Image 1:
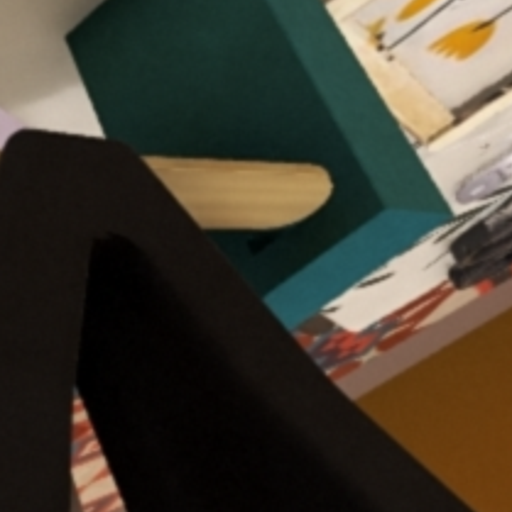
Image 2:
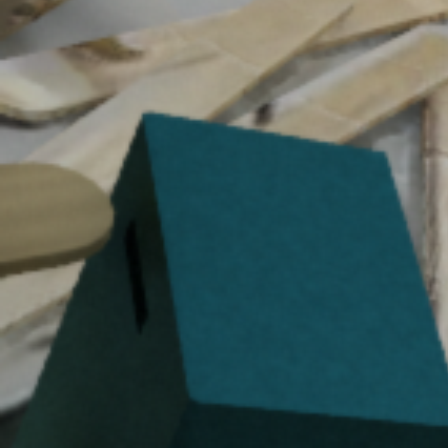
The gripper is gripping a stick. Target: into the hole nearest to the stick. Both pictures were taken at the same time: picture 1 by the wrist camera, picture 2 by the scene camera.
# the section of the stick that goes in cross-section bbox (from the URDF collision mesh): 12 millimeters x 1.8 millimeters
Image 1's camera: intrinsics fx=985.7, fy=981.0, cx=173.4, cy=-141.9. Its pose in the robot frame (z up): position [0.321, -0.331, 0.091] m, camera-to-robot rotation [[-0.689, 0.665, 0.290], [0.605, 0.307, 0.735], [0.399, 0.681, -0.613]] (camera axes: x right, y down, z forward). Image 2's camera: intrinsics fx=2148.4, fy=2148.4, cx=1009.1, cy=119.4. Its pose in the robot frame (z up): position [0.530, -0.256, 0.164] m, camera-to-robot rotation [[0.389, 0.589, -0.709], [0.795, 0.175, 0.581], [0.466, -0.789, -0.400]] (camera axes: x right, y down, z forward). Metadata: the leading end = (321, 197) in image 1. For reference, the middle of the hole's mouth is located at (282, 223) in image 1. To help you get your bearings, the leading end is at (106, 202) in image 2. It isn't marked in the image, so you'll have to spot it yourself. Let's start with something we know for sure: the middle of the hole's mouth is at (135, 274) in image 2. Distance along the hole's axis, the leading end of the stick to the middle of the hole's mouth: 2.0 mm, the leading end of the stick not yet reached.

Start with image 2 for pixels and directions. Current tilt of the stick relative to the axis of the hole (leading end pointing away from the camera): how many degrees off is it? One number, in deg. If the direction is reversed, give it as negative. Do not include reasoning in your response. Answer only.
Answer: 9
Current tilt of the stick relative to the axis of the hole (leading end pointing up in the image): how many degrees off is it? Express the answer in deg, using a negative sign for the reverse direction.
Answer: 18
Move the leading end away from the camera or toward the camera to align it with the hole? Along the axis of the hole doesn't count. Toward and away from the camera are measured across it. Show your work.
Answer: Image 2: leading end at (106, 202), hole at (135, 274)
Image 1: leading end at (321, 197), hole at (282, 223)
Let g be the gap along the axis, d the offset away from image 2's camera, and s the offset downward in image 2
s ≈ -5.6 mm
In image 2 it looks 3.3 mm out along the axis: 0.97 g + 0.25 d = 3.3
In image 1 it looks -3.5 mm across the axis (down is positive): -0.95 d - 0.31 s = -3.5
Solving: g = 2.0 mm, d = 5.5 mm
Answer: Toward
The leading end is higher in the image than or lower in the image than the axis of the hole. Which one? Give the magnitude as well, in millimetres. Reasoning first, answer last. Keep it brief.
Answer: Leading end at (106, 202), hole at (135, 274)
Gap along the axis ≈ 2.0 mm
Pushed straight in, it lands at (130, 205)
Its miss has a component of 67.7 px up in the image
Scale that way ≈ 11.98 px/mm
Offset = 67.7 / 11.98 = 5.7 mm
Answer: Higher, 5.7 mm
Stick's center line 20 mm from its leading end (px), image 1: (195, 194)
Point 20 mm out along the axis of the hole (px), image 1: (196, 217)
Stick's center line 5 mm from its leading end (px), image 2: (46, 212)
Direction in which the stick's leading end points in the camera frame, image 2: [0.70, -0.14, 0.70]
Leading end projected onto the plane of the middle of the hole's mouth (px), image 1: (329, 198)
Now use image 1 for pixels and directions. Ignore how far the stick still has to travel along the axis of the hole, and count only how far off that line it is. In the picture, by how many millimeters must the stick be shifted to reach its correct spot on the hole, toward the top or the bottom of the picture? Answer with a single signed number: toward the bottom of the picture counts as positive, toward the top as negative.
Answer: +3.6 mm
